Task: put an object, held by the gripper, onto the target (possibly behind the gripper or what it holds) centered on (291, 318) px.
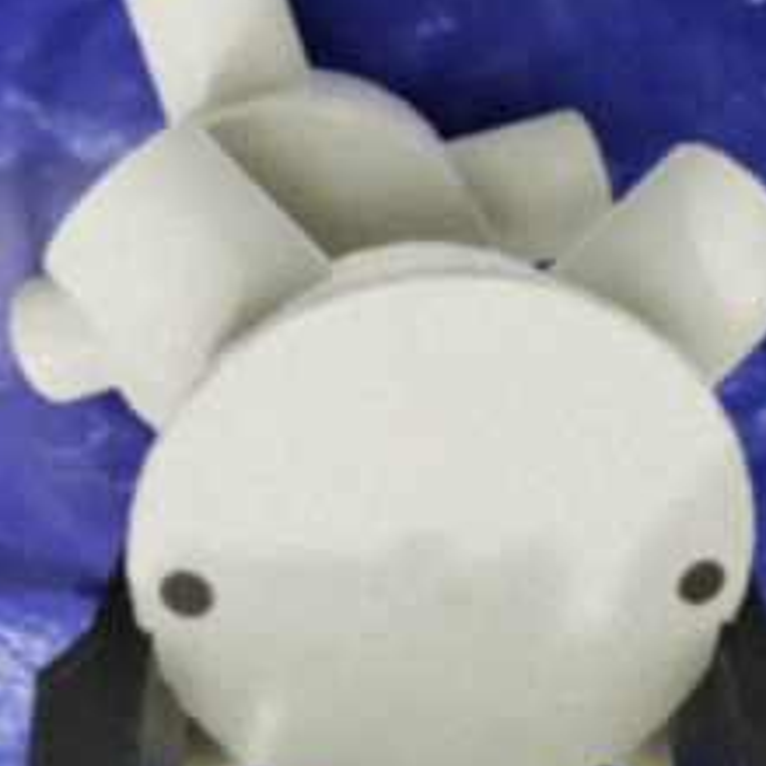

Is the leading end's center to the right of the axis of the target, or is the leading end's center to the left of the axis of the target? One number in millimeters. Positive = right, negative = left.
18.9
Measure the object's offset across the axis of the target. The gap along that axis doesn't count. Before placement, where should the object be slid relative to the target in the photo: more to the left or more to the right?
It should be slid more to the left.
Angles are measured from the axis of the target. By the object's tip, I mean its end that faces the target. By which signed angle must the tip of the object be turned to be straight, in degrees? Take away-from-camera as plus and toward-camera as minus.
-18°
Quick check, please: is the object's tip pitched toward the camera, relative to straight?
No
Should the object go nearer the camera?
Yes
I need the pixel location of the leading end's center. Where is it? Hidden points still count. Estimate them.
x=424, y=468
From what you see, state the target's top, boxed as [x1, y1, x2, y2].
[84, 103, 505, 483]
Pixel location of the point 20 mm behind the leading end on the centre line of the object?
x=438, y=530
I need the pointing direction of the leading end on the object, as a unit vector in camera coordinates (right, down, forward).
[-0.10, -0.16, 0.98]
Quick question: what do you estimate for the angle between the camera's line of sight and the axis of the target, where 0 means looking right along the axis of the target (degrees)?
28
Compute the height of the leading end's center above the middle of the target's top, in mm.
19.3
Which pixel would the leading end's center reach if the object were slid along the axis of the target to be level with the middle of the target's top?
x=413, y=393
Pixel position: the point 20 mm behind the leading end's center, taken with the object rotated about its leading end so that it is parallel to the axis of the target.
x=441, y=569
